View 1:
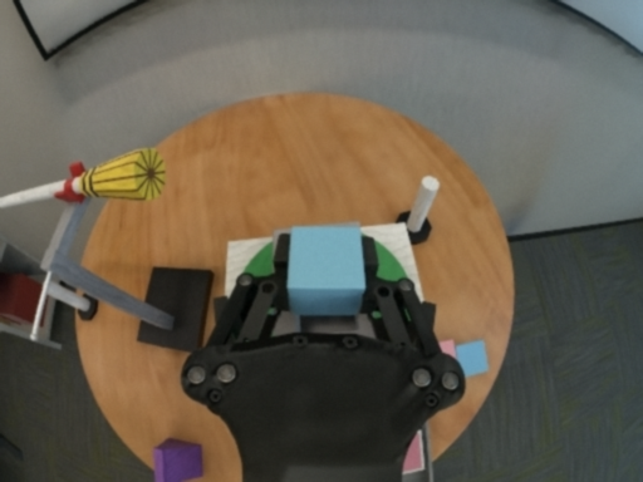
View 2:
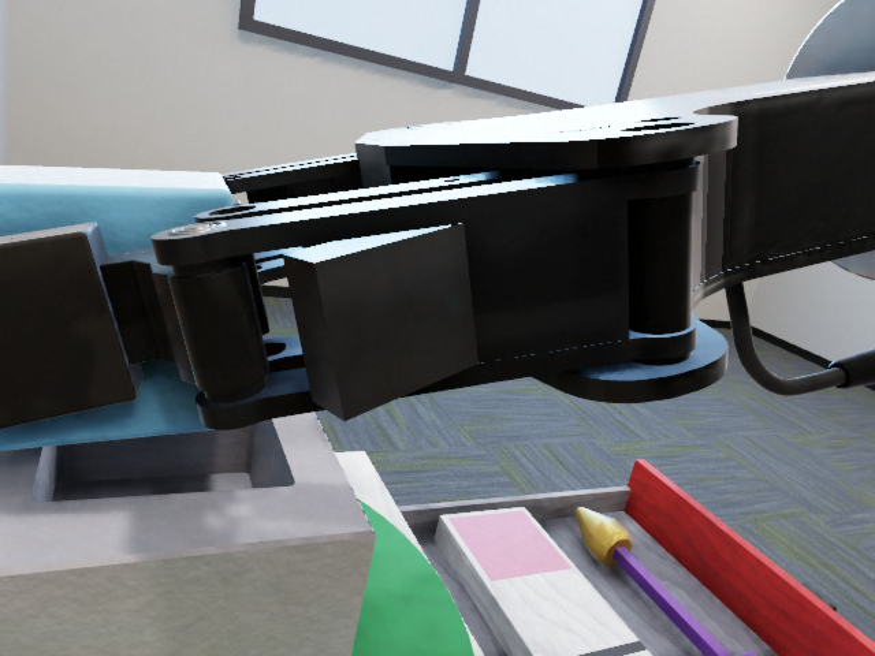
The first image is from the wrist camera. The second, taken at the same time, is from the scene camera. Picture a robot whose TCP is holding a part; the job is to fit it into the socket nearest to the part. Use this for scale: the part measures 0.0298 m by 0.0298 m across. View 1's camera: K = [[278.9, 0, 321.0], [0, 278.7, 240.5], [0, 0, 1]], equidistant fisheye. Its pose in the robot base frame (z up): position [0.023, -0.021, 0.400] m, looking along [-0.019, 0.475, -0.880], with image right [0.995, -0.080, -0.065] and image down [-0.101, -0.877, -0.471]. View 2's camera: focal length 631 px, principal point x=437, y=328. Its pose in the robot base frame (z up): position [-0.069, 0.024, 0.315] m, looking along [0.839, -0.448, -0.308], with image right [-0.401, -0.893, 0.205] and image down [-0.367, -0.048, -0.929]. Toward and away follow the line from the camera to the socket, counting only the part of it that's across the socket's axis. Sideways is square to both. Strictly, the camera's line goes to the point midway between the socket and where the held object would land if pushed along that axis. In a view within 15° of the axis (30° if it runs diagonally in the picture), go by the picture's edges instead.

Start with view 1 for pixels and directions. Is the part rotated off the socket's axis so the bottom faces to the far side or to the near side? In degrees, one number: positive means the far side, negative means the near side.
-7
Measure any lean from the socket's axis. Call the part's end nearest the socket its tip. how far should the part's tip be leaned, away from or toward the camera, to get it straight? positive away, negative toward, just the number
+7°
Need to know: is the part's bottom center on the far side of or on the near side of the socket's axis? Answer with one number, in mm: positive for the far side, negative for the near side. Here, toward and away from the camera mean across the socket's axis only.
+6.3
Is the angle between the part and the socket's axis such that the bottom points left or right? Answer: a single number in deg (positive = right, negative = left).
-6
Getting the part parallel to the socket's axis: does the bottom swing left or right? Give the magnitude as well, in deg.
right, 6°
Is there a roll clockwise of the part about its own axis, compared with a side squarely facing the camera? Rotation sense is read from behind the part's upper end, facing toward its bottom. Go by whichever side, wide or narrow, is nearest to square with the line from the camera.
no
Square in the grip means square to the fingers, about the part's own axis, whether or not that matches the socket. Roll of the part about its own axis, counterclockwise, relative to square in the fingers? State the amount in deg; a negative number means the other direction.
+2
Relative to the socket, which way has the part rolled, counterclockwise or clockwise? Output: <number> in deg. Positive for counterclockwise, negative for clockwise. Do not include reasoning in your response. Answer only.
-4
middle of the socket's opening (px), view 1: x=325, y=303
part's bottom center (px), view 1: x=324, y=287
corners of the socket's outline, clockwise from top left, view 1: x=293, y=277, x=351, y=271, x=359, y=329, x=296, y=335
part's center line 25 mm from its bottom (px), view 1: x=325, y=261
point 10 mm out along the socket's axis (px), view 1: x=323, y=297
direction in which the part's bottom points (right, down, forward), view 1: [-0.01, 0.58, 0.81]
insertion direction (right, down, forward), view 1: [0.06, 0.47, 0.88]
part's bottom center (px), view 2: x=122, y=395
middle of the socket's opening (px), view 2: x=169, y=431
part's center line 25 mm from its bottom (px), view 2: x=105, y=214
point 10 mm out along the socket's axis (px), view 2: x=174, y=369
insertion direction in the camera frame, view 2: [-0.20, 0.93, 0.31]
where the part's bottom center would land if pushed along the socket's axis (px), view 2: x=120, y=431
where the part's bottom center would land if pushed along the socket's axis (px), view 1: x=325, y=291
